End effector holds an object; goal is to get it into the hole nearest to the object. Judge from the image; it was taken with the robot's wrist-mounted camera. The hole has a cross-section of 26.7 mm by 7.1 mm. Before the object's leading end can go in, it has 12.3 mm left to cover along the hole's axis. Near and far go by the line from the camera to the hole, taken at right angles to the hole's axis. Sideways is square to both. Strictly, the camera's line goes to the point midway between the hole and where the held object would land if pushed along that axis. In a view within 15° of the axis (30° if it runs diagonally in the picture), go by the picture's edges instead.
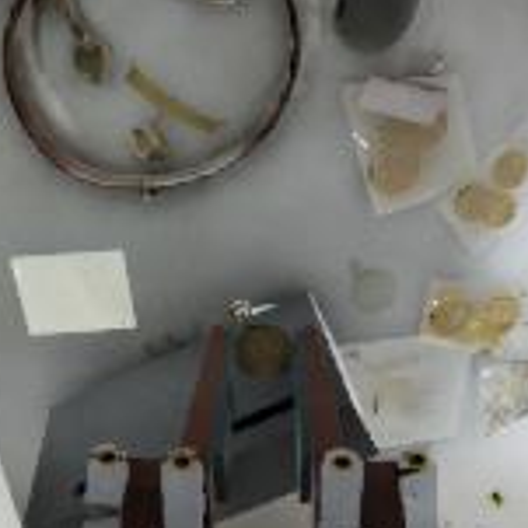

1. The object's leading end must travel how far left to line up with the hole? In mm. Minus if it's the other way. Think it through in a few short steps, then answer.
Leading end at [277, 378], hole at [263, 414]
Gap along the axis ≈ 12.3 mm
Pushed straight in, it lands at [291, 402]
Its miss has a component of 30.5 px right
Scale that way ≈ 2.81 px/mm
Offset = 30.5 / 2.81 = 10.9 mm
So: 10.9
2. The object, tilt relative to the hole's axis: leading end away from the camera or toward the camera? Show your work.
If it were straight, the object would be seen about 54° from end-on
It's seen about 62° from end-on
Its rear end leans 62 - 54 = 8° away from the camera, so its leading end points toward the camera
So: Toward
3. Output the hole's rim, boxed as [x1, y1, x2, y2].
[229, 393, 299, 435]
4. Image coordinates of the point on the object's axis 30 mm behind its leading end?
[238, 306]
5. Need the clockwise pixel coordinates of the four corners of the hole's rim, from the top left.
[229, 423], [295, 393], [299, 405], [231, 435]
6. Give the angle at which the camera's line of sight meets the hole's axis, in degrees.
52°
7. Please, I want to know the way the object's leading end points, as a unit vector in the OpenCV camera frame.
[0.42, 0.87, 0.26]
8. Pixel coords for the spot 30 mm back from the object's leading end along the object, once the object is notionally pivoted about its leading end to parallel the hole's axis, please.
[238, 312]
